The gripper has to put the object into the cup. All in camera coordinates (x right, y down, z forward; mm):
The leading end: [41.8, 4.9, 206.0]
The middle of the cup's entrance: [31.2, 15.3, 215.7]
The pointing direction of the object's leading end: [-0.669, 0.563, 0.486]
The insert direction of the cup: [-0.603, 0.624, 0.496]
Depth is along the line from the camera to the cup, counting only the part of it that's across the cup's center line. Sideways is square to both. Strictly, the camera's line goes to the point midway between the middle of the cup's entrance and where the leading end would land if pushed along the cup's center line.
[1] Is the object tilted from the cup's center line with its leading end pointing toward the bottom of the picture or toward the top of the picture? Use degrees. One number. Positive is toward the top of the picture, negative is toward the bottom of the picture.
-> +5
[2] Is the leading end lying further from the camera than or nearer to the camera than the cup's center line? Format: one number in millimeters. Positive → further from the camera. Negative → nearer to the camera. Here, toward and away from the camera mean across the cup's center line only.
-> -0.9
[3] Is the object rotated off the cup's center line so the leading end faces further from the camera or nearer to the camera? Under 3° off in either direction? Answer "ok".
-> ok
